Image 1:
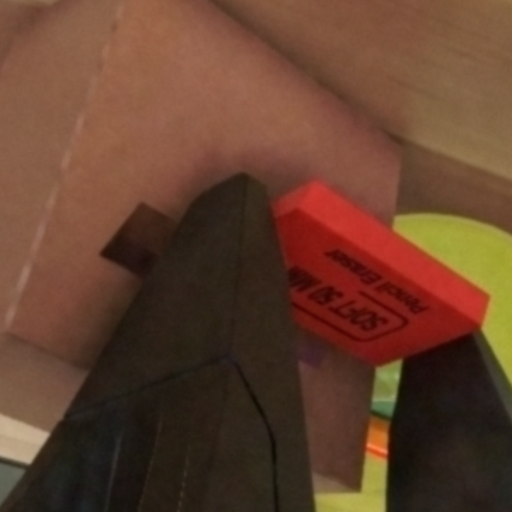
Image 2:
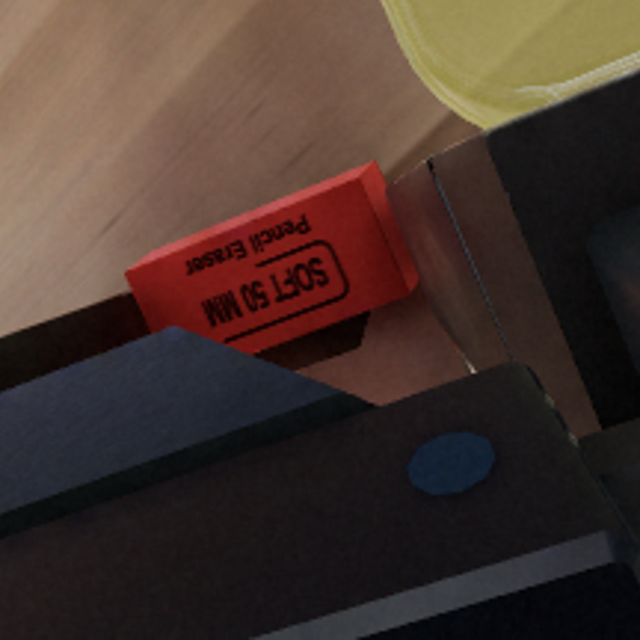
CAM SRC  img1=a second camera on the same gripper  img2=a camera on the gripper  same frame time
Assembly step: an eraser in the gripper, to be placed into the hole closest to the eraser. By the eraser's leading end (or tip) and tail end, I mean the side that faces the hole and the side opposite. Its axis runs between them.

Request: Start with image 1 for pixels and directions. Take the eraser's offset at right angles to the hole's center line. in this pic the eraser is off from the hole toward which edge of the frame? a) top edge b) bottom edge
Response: b
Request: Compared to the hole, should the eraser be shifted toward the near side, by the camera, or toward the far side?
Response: Toward the near side, 10.6 mm.
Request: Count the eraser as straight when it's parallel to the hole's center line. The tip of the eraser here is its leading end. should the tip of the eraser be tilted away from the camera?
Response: yes
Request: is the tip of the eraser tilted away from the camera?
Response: no
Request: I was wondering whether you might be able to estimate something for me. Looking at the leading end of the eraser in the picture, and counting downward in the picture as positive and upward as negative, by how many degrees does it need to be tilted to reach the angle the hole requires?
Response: -10°
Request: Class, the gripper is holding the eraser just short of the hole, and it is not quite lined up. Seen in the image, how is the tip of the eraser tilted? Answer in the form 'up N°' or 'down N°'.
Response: down 10°
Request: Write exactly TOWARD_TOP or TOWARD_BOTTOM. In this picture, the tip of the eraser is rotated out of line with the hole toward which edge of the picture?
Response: TOWARD_BOTTOM
